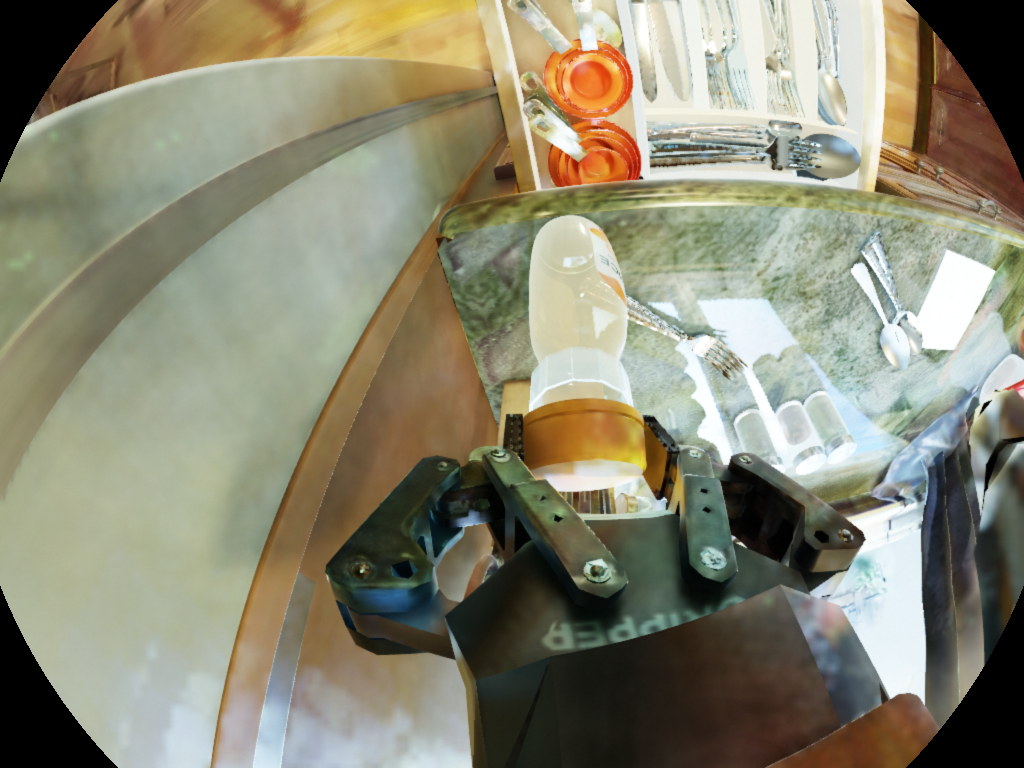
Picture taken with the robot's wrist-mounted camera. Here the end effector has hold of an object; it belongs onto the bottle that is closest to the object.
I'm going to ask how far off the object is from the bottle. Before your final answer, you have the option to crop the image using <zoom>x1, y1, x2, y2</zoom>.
<zoom>470, 310, 670, 510</zoom>
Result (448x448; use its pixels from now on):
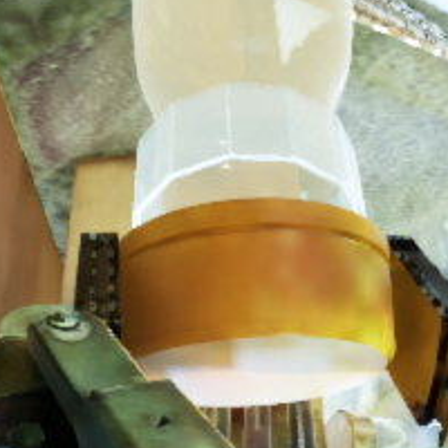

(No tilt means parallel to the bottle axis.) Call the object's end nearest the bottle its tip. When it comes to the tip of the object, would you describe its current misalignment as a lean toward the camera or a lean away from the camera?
Toward

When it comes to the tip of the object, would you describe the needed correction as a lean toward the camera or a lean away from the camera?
Away

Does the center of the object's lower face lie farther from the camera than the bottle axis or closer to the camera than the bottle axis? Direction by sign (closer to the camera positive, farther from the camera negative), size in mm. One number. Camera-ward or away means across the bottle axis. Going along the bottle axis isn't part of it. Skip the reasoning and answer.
3

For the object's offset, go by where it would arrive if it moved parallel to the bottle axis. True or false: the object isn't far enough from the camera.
True

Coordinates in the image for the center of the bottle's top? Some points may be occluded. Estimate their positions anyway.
(248, 238)

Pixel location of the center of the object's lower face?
(248, 258)

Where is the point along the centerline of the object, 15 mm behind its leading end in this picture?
(252, 331)

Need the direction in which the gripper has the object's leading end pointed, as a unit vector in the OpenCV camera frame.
[0.03, -0.87, 0.49]

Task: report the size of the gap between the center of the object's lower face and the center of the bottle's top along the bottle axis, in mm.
7

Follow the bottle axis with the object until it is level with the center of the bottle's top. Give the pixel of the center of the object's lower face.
(247, 230)
